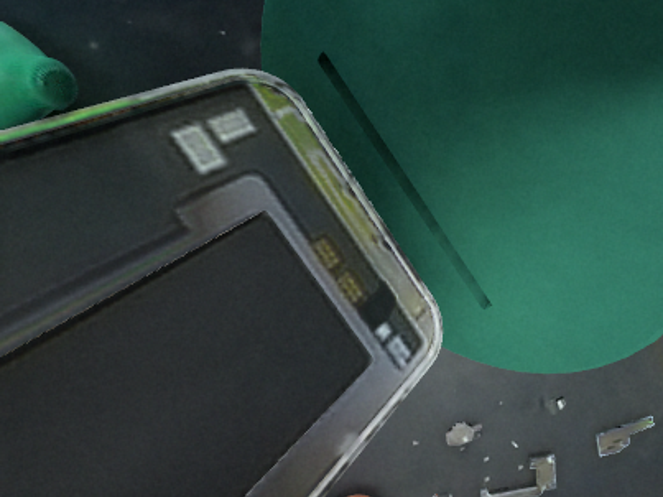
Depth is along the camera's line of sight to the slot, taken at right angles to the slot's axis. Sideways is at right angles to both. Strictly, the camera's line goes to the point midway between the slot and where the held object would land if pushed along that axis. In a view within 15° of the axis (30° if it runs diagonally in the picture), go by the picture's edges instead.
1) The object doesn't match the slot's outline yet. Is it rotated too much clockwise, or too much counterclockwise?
It's rotated too much clockwise.

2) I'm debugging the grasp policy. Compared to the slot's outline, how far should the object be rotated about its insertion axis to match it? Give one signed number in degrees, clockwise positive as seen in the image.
-2.3°

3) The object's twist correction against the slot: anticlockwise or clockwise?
The twist correction is anticlockwise.

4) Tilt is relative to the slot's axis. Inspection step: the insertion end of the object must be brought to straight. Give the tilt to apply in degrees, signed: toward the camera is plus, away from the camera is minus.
-6.7°

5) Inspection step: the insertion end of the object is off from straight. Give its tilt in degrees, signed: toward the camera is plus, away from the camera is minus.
6.7°

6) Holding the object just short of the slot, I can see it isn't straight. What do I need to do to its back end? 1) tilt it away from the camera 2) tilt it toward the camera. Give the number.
2
